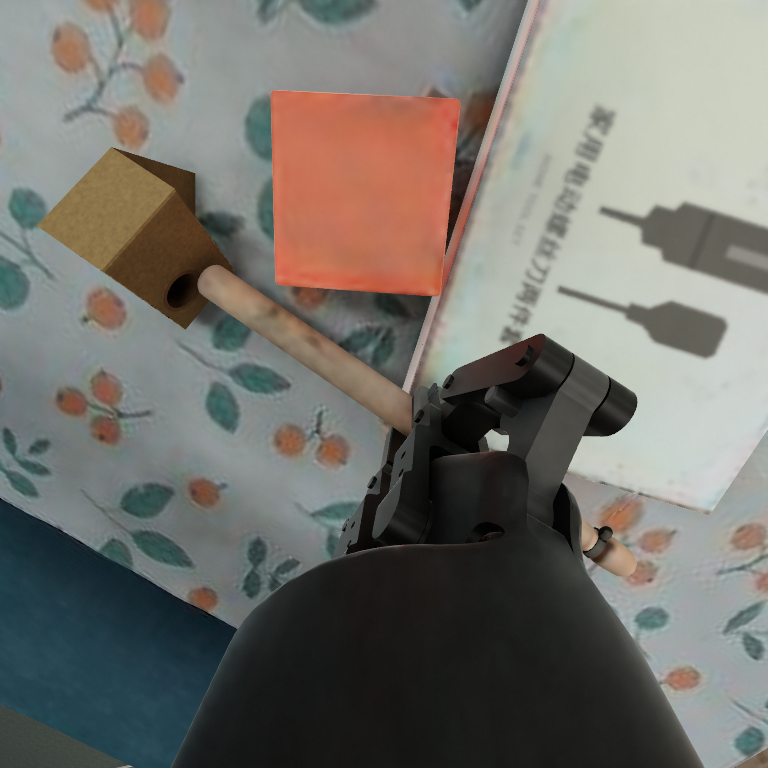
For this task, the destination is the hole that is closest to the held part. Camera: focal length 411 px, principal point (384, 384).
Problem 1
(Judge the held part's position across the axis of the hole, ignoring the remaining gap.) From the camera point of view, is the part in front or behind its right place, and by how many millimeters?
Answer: Behind, 2.1 mm
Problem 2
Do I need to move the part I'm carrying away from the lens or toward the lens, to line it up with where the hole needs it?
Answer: I need to move it toward the lens.
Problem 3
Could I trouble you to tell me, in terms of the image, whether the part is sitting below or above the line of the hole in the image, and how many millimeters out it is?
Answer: Above, 11.8 mm
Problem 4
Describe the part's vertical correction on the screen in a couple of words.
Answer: Move it down
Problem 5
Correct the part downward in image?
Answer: Yes
